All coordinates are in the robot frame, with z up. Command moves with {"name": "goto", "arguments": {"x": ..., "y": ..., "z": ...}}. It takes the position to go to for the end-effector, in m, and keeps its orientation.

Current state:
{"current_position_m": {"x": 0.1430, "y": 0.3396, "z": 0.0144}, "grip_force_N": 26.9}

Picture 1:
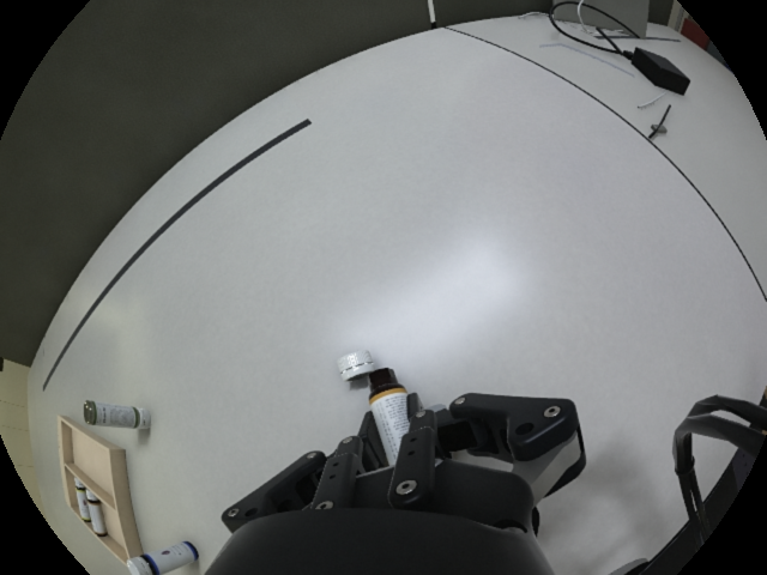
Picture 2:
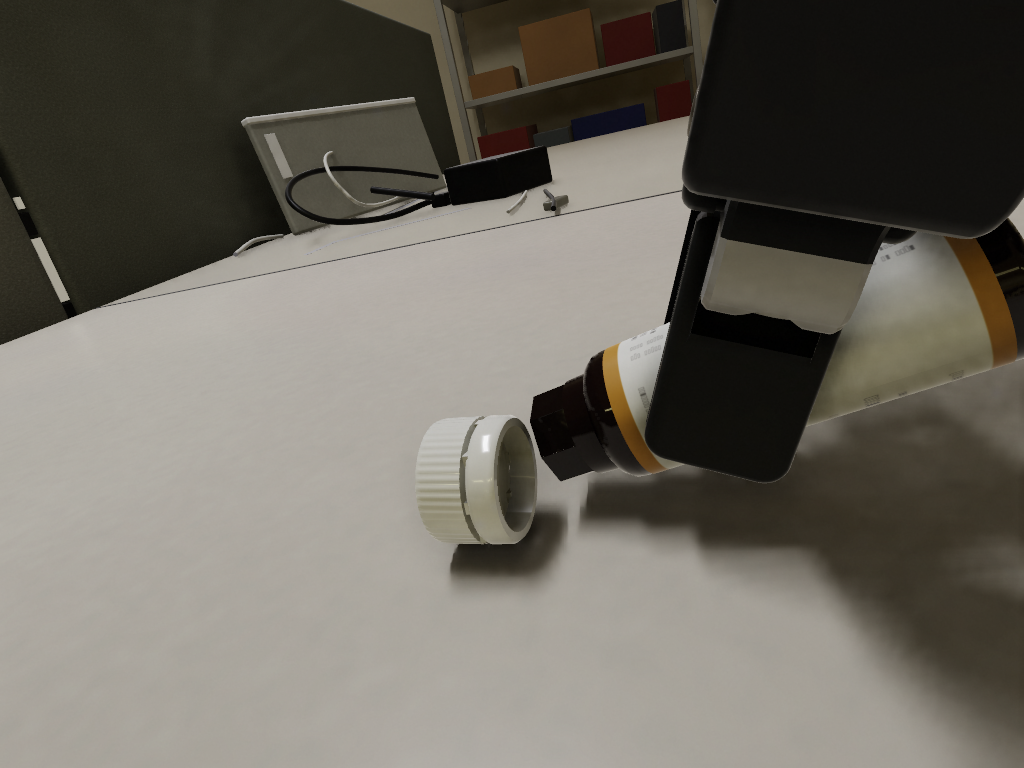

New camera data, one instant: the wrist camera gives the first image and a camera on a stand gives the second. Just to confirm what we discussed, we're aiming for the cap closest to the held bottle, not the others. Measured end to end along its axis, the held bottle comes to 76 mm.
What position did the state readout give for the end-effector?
{"x": 0.1430, "y": 0.3396, "z": 0.0144}

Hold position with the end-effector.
{"name": "goto", "arguments": {"x": 0.1430, "y": 0.3396, "z": 0.0144}}
